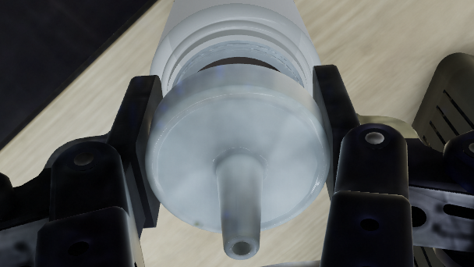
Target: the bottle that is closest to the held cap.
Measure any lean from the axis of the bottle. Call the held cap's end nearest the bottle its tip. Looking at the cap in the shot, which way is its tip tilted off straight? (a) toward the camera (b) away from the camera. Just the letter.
a
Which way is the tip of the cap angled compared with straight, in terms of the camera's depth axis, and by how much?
Toward the camera, 5°
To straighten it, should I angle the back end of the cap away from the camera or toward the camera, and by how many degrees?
Toward the camera, 5 degrees
